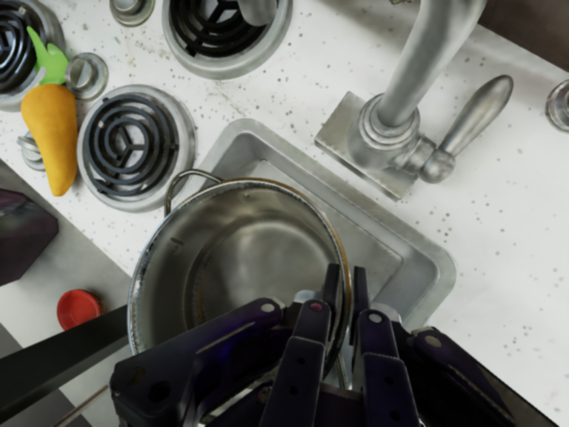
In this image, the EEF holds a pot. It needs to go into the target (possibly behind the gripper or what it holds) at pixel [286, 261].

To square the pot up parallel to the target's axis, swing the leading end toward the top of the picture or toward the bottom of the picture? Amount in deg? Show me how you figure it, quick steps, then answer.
Leading end at (265, 292)
50 mm back along its center line: (236, 285)
If it were straight, that would be at (242, 317)
The difference has a component of 30.3 px toward the top of the picture
At about 1.77 px/mm, that's 30.3 / 1.77 = 17.1 mm
Its rear end leans asin(17.1 / 50) = 20° that way, so its leading end points toward the bottom of the picture
Final answer: 20° up
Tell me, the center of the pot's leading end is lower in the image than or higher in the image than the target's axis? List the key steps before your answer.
Leading end at (265, 292), target at (286, 261)
Gap along the axis ≈ 50.7 mm
Pushed straight in, it lands at (278, 276)
Its miss has a component of 15.5 px toward the bottom of the picture
Scale that way ≈ 1.06 px/mm
Offset = 15.5 / 1.06 = 14.6 mm
Final answer: Lower
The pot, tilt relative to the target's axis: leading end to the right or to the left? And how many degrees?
6° right
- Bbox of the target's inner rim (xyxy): [155, 126, 446, 407]
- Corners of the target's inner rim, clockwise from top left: (242, 126), (446, 269), (334, 407), (155, 254)
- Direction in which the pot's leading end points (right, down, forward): [0.26, 0.36, 0.90]
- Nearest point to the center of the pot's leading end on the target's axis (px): (274, 273)
